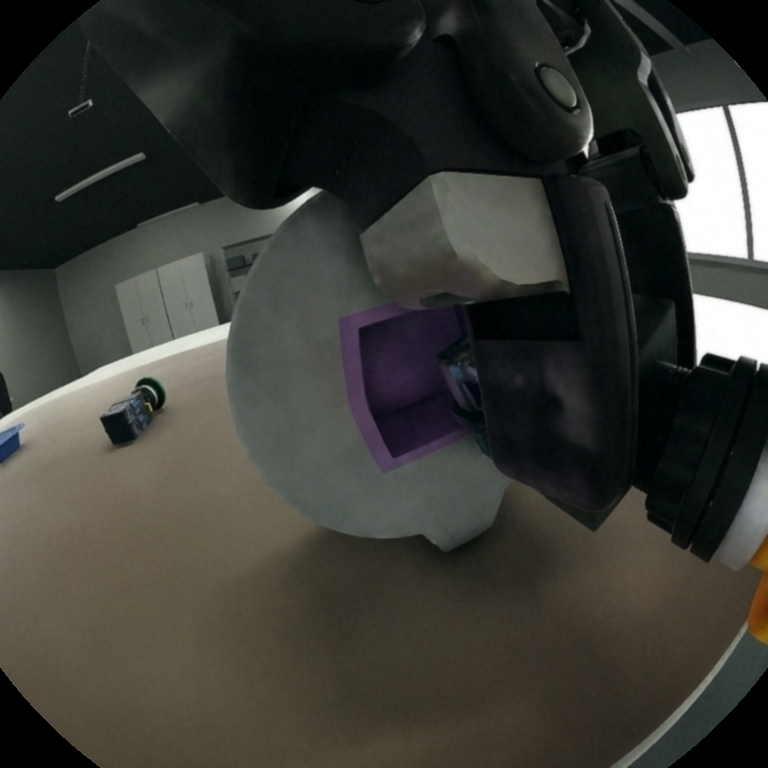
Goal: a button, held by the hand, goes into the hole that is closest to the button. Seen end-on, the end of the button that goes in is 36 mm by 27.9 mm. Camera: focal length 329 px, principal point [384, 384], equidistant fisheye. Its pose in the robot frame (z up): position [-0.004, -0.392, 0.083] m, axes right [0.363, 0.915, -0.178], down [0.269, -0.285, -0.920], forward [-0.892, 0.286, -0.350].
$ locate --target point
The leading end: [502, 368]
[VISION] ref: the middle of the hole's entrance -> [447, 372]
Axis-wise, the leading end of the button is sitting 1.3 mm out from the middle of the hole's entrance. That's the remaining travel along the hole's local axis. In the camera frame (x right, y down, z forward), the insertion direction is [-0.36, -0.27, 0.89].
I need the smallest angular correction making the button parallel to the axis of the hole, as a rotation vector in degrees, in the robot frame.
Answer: [0, 0, 0]
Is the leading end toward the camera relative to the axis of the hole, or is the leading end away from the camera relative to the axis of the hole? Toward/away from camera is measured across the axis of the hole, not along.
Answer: Away
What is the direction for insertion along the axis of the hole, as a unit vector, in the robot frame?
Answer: [-1.00, 0.00, 0.00]
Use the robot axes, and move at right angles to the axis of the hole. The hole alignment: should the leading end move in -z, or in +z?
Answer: +z
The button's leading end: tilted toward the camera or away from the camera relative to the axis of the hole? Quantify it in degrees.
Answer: 0°
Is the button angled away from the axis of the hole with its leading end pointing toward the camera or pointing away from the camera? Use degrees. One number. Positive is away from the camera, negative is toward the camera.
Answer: 0
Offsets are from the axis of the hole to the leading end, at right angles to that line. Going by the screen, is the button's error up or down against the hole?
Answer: The error is up on the screen.
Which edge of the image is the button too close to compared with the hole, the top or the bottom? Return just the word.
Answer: top
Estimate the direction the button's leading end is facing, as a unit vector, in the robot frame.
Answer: [-1.00, -0.01, -0.01]
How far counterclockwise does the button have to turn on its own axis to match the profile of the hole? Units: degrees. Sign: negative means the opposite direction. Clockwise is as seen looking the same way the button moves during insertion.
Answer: -17
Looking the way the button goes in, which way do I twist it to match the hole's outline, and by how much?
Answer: Clockwise, 17°
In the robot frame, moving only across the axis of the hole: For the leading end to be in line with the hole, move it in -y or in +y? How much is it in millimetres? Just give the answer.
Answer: -y, 15.2 mm
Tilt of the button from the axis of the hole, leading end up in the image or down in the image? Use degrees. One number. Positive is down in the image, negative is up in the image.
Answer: 0
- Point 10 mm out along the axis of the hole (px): [473, 384]
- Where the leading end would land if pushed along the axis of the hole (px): [499, 367]
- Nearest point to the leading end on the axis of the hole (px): [450, 373]
